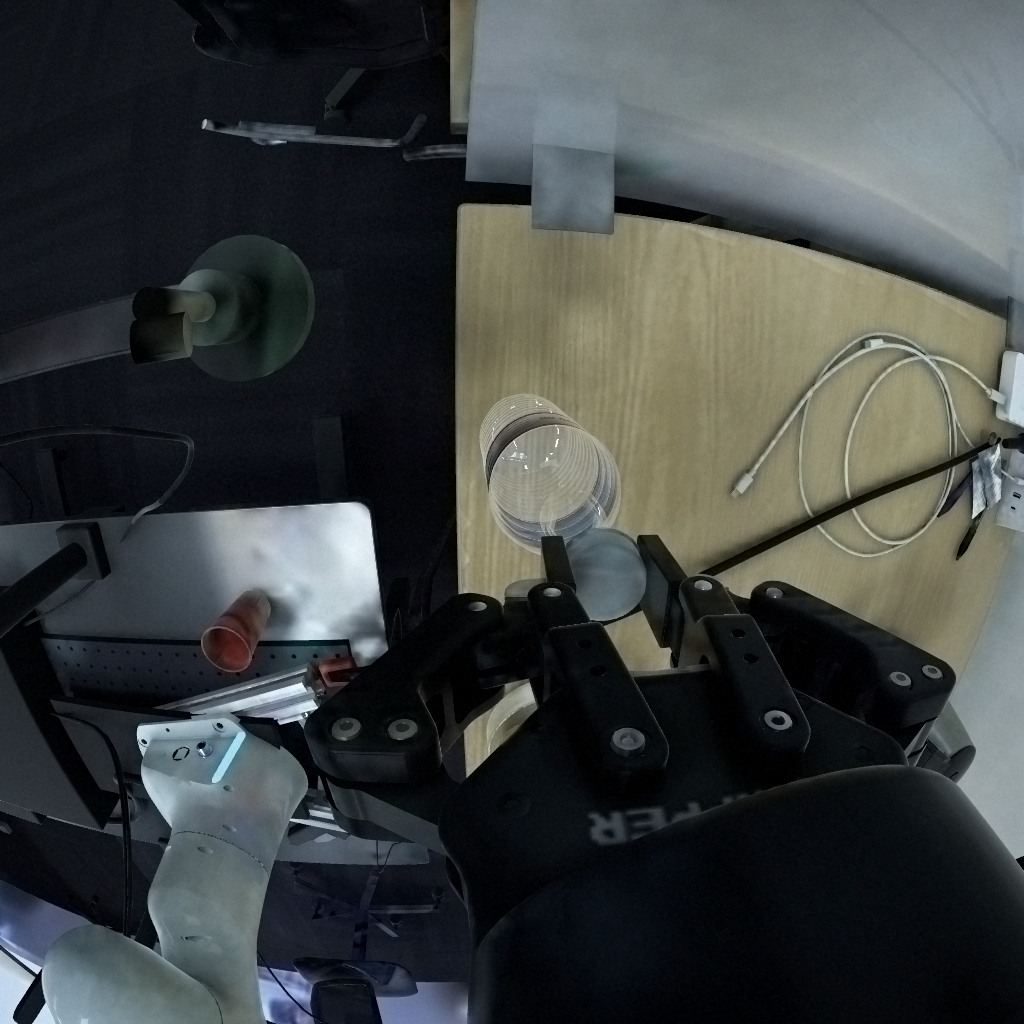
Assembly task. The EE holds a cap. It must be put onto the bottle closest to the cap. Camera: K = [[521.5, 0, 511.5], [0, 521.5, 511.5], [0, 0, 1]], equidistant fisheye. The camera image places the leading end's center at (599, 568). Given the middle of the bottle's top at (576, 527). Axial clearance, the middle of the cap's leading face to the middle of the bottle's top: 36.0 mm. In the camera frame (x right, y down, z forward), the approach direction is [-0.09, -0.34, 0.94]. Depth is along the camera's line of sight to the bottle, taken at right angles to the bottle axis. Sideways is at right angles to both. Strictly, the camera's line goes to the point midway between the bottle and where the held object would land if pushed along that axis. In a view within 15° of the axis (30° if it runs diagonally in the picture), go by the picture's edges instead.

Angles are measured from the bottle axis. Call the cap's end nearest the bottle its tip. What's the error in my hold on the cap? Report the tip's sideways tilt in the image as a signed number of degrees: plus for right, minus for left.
4°
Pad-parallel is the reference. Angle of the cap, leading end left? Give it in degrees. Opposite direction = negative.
-1
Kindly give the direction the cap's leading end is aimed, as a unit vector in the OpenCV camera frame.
[-0.01, -0.34, 0.94]
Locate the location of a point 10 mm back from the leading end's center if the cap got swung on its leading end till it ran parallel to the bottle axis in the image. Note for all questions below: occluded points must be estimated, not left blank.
(607, 582)
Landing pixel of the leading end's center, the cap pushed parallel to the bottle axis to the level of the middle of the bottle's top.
(577, 528)
